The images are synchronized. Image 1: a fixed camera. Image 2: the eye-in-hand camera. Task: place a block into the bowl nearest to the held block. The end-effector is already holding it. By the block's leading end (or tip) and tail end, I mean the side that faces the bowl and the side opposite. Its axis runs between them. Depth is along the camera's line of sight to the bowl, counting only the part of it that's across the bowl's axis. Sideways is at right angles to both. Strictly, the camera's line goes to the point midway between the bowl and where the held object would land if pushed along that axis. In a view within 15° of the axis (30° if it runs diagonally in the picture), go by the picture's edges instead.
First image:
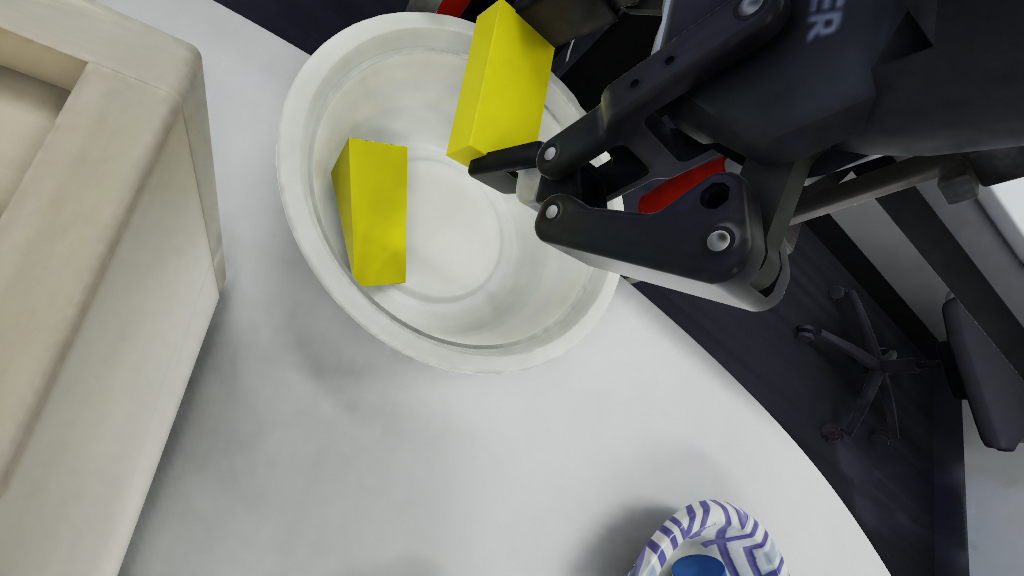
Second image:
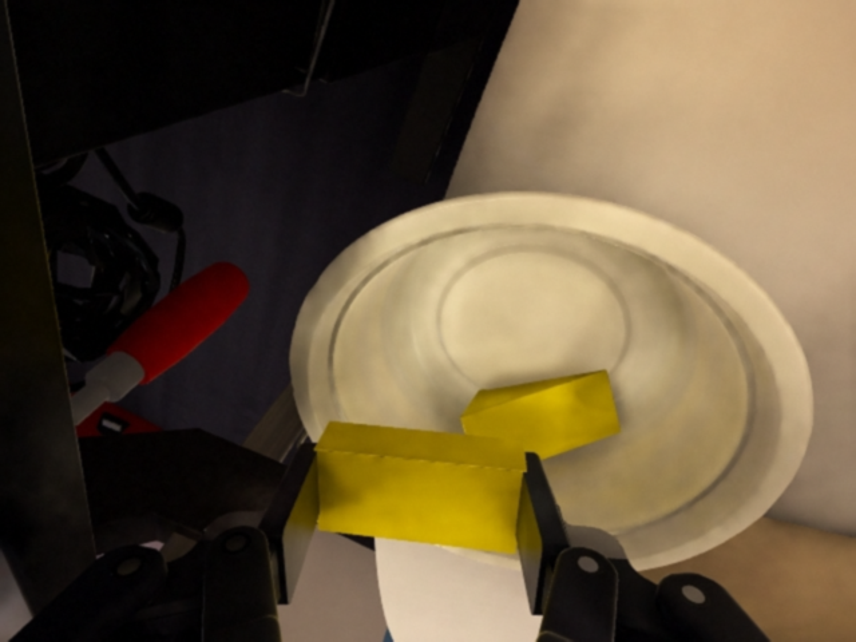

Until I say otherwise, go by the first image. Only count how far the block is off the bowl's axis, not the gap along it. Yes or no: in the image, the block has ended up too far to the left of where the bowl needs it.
Yes

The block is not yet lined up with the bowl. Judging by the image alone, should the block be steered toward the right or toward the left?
Toward the right

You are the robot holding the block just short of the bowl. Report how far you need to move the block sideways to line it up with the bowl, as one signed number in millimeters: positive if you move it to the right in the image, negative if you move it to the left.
+20.9 mm

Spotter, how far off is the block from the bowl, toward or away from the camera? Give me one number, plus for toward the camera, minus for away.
-18.5 mm

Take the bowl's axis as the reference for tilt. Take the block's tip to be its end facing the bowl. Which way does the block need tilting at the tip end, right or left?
Right
